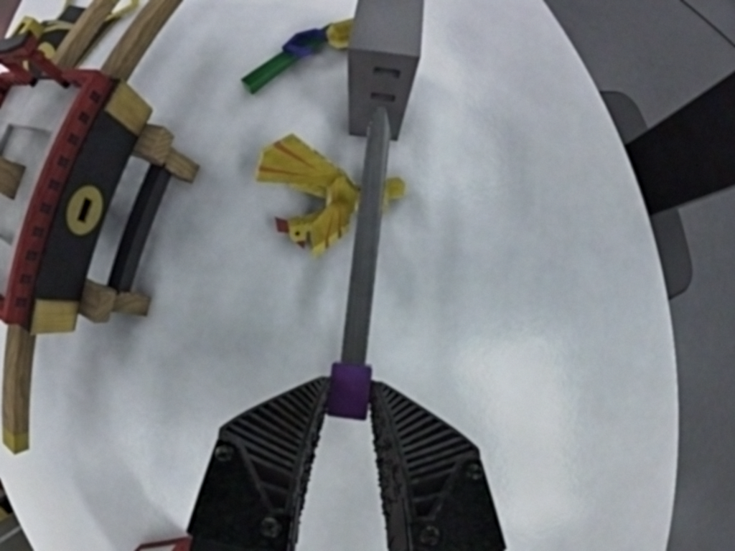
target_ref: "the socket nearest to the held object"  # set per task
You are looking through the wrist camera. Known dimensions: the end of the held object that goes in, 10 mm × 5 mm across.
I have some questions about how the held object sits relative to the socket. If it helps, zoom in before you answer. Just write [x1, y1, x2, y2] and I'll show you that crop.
[330, 90, 450, 210]
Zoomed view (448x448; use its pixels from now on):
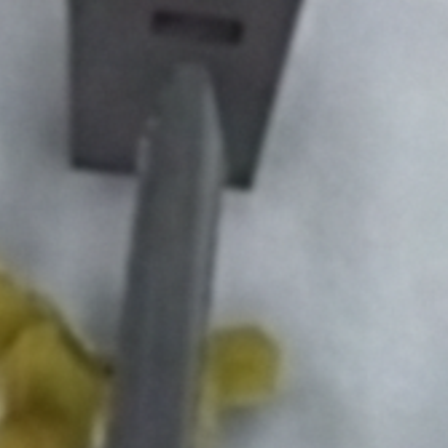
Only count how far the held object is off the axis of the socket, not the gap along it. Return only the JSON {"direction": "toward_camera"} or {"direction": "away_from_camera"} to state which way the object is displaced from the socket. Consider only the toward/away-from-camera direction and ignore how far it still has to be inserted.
{"direction": "away_from_camera"}
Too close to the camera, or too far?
Too far.
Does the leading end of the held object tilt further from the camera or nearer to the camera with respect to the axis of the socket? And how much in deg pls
Further, 3°
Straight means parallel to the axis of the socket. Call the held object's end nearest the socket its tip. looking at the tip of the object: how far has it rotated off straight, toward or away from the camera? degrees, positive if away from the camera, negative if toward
+3°
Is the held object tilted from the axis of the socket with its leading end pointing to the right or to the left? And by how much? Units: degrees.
0°
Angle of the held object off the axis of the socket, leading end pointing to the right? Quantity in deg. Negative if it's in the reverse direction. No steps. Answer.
0
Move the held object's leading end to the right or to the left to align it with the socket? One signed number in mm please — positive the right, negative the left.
-0.3
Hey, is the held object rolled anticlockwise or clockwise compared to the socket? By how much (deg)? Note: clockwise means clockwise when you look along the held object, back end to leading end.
Anticlockwise, 5°
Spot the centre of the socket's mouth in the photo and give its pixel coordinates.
(197, 28)
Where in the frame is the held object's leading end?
(194, 71)
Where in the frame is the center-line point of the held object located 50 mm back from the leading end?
(151, 437)
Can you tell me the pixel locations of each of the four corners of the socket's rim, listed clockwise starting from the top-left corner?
(153, 8), (245, 20), (239, 47), (150, 36)
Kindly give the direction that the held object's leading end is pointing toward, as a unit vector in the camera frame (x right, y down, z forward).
[0.11, -0.98, 0.13]
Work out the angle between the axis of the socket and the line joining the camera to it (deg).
56°
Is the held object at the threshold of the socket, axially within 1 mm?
No
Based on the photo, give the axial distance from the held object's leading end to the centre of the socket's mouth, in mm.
4.1 mm
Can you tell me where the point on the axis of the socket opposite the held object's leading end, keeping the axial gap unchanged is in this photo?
(193, 54)
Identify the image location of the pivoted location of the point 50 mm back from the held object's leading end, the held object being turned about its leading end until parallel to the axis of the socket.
(148, 442)
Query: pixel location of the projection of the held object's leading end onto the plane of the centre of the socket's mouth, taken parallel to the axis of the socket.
(197, 45)
